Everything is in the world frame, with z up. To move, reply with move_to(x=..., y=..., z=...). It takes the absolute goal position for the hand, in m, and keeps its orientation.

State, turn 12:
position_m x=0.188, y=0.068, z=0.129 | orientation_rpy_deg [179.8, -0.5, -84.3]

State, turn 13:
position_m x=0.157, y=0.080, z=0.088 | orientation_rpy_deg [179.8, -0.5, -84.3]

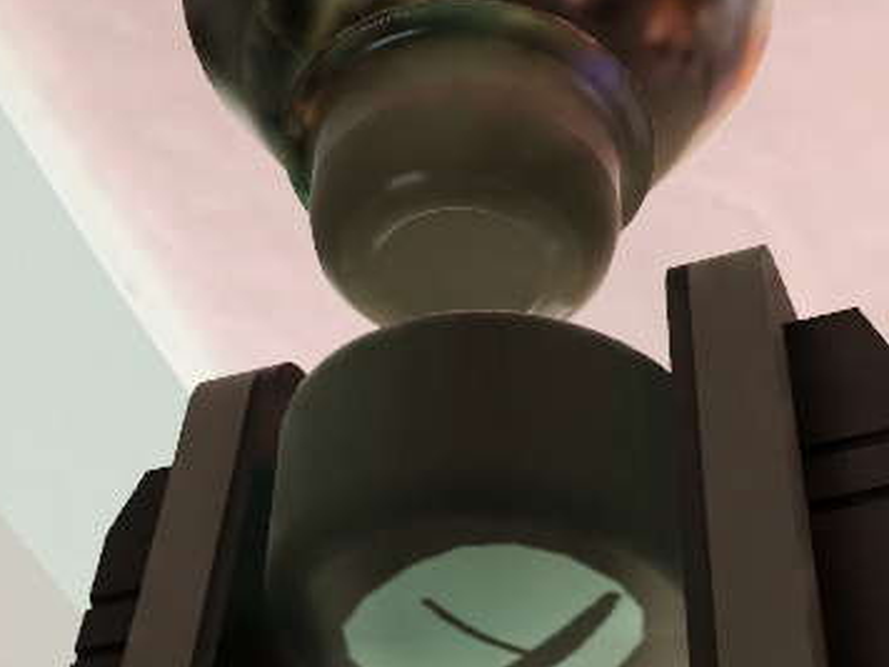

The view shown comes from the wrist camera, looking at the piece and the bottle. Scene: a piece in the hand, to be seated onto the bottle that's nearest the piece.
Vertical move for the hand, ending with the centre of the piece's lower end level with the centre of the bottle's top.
move_to(x=0.157, y=0.080, z=0.066)

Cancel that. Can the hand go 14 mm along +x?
move_to(x=0.171, y=0.080, z=0.088)

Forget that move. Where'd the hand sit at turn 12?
x=0.188, y=0.068, z=0.129

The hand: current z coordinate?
0.088

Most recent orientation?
[179.8, -0.5, -84.3]
